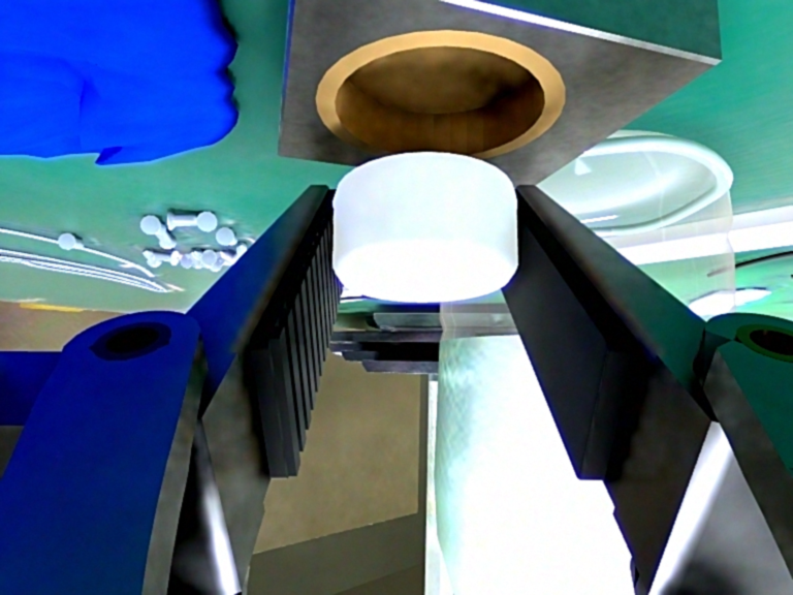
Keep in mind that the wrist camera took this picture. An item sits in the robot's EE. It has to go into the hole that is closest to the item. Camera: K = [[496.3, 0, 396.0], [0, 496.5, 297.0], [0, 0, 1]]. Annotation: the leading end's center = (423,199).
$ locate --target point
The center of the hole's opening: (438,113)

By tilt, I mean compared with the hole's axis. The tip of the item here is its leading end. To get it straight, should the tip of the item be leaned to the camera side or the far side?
Lean it 6° to the camera side.
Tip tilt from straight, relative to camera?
6° away from the camera.
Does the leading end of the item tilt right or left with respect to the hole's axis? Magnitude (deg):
Left, 1°
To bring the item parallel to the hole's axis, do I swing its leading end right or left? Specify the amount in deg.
Right, 1°
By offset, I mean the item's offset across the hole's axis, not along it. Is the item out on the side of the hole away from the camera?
Yes
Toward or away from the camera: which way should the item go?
Toward the camera
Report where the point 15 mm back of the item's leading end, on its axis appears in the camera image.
(424,270)
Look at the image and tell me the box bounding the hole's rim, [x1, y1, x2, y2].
[334, 46, 544, 157]
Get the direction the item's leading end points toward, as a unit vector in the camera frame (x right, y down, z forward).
[0.01, -0.97, 0.26]
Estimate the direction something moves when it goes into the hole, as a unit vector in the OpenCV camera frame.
[0.03, -0.99, 0.15]
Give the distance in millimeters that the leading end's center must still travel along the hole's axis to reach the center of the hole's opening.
12 mm
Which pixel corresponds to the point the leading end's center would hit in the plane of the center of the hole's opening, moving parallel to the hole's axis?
(424,143)
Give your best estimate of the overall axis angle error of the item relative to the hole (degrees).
6°
